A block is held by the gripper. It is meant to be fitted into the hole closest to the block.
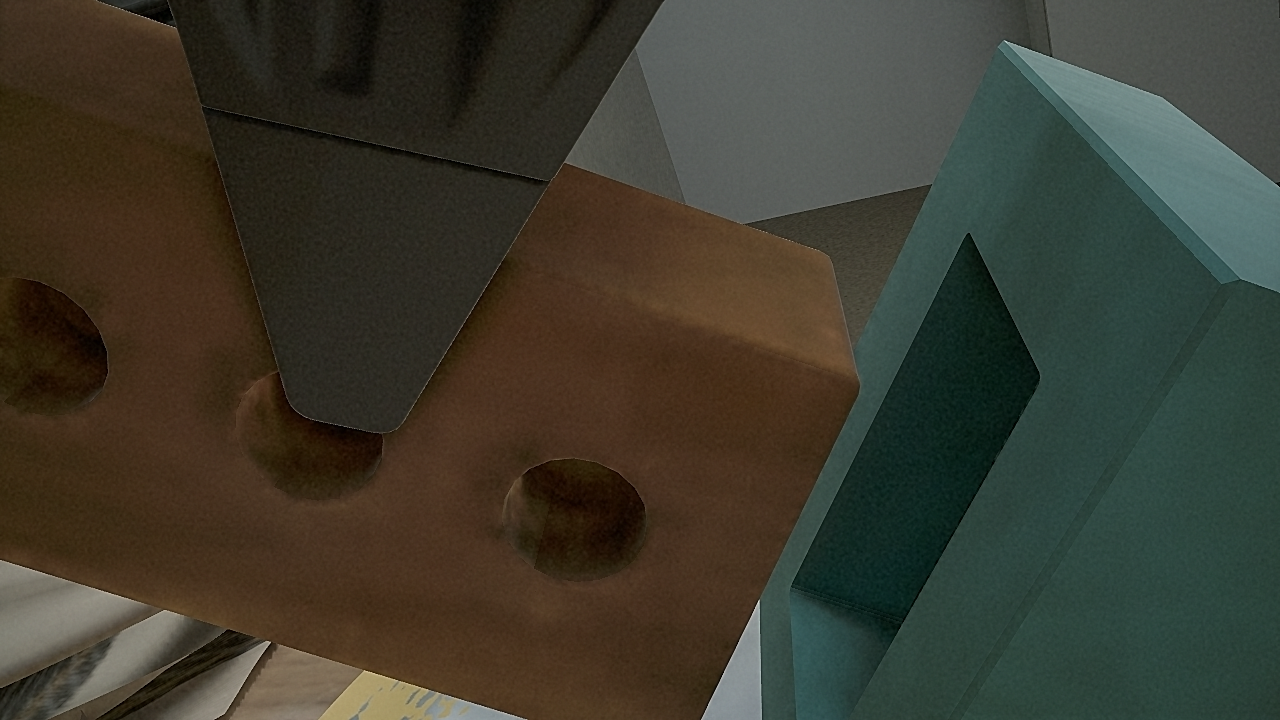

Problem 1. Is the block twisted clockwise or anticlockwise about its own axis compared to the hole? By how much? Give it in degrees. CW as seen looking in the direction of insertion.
Anticlockwise, 1°
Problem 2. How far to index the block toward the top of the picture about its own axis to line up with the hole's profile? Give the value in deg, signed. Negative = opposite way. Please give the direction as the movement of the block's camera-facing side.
-1
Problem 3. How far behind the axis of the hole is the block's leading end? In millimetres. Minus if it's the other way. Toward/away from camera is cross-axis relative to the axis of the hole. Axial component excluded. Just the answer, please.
3.1
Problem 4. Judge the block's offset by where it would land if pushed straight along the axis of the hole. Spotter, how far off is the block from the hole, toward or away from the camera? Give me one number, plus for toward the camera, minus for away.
-3.1 mm
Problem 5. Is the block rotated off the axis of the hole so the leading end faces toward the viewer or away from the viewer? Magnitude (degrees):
0°
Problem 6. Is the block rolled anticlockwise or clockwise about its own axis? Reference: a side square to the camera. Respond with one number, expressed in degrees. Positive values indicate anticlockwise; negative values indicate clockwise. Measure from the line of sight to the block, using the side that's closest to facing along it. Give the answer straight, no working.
-31
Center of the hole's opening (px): (887, 507)
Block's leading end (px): (760, 505)
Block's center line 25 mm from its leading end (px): (559, 440)
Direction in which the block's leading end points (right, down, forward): [0.95, 0.32, 0.08]
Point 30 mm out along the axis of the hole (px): (643, 428)
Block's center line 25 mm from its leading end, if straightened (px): (559, 440)
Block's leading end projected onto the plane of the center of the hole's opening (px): (868, 540)
